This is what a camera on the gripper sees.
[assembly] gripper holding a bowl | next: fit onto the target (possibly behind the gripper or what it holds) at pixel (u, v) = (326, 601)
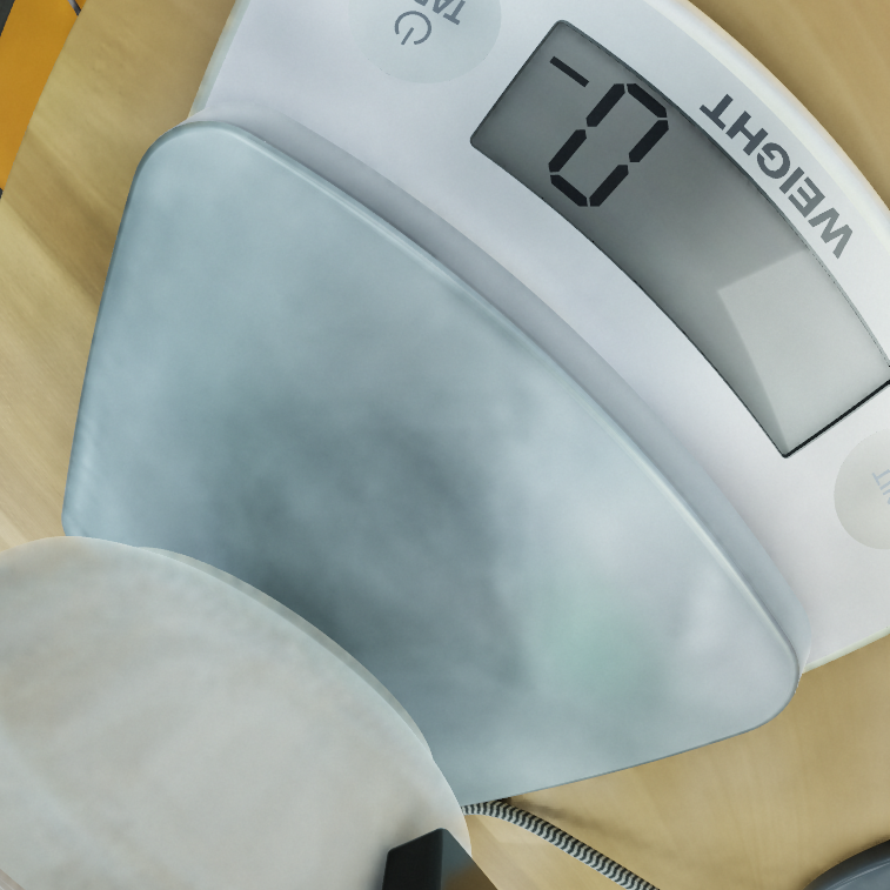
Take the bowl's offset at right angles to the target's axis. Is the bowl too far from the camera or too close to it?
Too far from the camera, by 9.4 mm.
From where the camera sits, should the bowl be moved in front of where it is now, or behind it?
in front
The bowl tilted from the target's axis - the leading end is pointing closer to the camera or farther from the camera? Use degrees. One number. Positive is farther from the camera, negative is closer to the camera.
-7
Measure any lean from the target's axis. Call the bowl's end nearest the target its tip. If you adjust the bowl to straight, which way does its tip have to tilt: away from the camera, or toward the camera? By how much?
Away from the camera, 7 degrees
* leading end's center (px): (260, 687)
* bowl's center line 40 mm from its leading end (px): (148, 839)
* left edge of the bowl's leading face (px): (109, 575)
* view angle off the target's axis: 55°
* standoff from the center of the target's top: 21.9 mm
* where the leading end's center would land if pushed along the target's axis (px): (310, 618)
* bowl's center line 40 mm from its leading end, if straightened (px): (147, 837)
